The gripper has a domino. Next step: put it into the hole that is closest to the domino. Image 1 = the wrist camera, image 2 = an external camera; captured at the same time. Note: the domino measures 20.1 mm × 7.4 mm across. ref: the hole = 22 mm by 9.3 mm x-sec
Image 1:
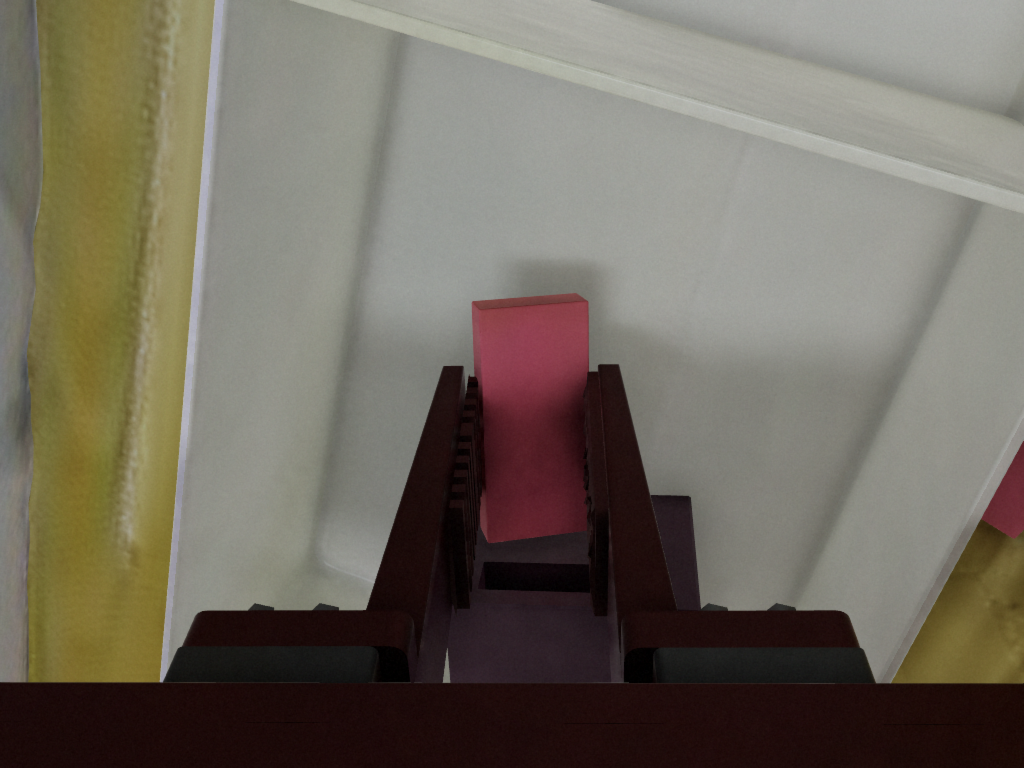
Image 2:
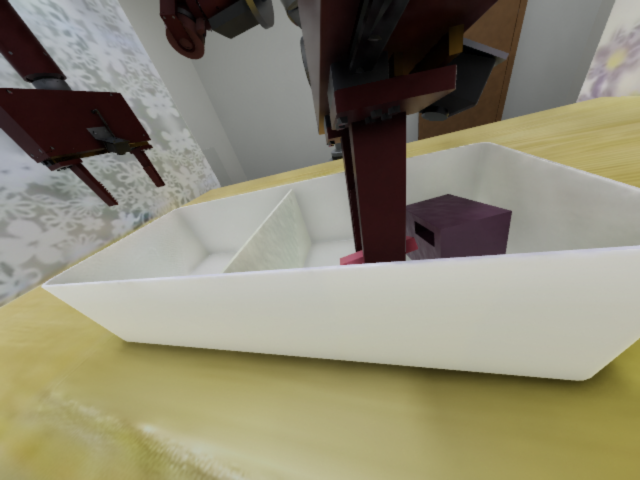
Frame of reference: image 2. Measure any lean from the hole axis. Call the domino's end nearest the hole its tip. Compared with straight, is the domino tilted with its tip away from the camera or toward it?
It's tilted with its tip toward the camera.
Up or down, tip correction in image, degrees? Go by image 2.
Down 6°
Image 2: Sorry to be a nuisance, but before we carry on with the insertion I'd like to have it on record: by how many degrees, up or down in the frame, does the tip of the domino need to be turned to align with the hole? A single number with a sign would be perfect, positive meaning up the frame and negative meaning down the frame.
-6°
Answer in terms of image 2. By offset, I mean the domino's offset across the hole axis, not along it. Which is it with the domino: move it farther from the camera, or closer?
Move it closer to the camera, 1.2 mm.
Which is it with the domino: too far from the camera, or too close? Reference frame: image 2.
Too far from the camera, 1.2 mm.
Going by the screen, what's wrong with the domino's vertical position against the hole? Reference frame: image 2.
It's low
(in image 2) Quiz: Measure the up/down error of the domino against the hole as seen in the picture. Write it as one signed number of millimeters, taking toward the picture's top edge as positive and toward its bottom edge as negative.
-2.7 mm
